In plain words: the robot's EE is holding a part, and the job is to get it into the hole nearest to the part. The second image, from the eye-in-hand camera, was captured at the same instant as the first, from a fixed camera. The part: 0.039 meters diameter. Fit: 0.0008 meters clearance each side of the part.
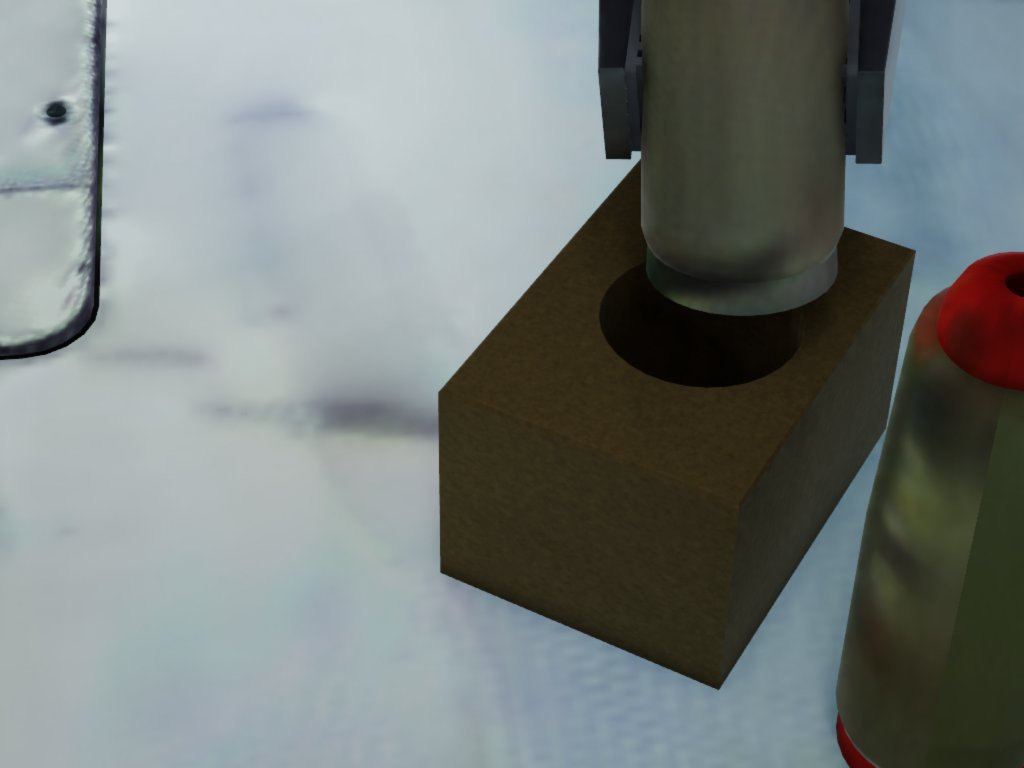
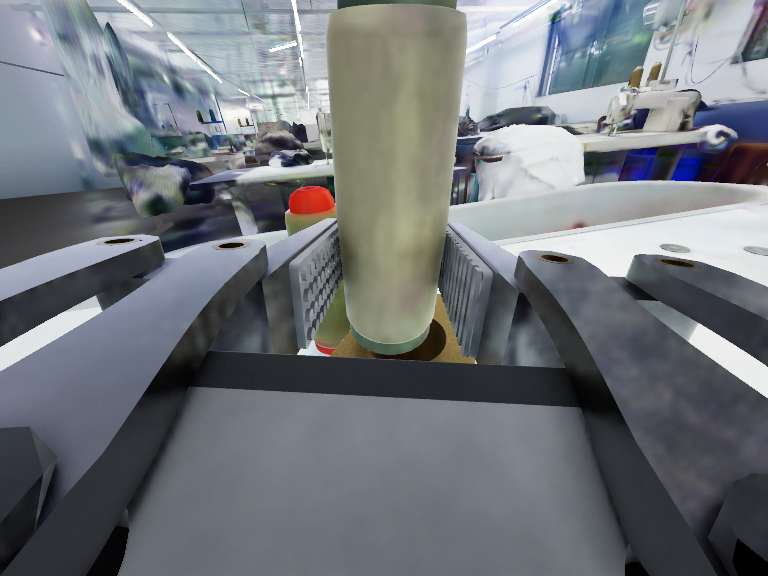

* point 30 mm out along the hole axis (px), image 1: (712, 198)
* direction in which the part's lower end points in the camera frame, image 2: [0.00, 0.76, 0.65]
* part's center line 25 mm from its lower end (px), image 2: (390, 280)

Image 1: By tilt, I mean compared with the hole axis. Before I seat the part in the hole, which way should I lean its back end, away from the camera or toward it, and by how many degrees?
Toward the camera, by 9.4 degrees.

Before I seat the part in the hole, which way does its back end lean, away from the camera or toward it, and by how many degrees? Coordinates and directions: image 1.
Away from the camera, by 9.4 degrees.
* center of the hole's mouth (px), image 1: (701, 318)
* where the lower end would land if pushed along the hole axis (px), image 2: (391, 340)
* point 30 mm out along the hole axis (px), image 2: (402, 283)

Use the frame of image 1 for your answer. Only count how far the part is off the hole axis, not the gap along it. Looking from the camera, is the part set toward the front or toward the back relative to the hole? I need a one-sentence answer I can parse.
It is set toward the back.

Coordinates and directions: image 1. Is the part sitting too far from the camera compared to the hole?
Yes
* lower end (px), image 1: (741, 267)
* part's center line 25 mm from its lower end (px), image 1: (743, 152)
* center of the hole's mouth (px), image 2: (404, 335)
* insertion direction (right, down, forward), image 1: [-0.01, 0.74, 0.67]
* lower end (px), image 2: (389, 321)

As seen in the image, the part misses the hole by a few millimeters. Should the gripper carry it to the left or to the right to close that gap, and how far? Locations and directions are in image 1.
To the left, 6.8 mm

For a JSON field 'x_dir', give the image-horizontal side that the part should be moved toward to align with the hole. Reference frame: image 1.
left
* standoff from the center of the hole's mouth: 11.4 mm
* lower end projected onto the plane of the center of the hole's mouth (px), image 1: (737, 311)

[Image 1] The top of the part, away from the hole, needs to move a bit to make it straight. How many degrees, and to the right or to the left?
4.3° to the right

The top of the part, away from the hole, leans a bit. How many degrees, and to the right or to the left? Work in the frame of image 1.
4.3° to the left
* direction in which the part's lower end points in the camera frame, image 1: [0.04, 0.84, 0.53]
